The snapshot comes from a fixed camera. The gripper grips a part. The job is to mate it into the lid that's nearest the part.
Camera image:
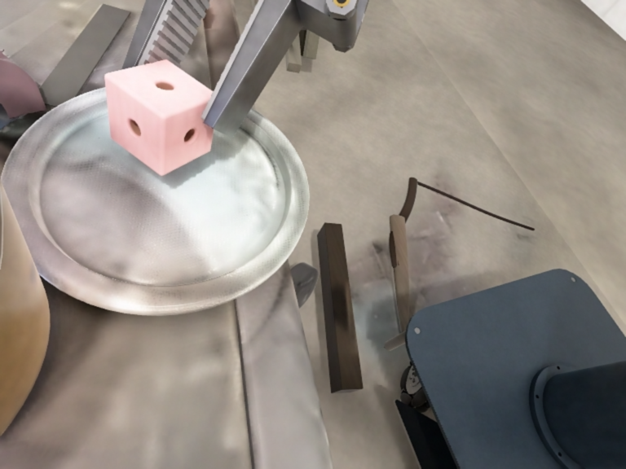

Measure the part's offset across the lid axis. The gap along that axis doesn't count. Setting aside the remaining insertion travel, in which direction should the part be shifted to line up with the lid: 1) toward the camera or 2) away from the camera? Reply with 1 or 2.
1

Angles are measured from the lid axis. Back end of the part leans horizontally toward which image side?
Right

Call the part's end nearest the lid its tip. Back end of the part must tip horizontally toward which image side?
Left

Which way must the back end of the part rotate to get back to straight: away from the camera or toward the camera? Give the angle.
Toward the camera, 8°

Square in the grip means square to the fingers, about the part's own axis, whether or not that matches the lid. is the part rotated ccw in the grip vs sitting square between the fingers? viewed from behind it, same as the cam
no

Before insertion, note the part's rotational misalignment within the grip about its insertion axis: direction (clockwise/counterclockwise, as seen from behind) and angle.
Clockwise, 8°

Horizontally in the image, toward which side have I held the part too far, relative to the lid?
The left.

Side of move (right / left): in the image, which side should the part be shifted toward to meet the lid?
Right
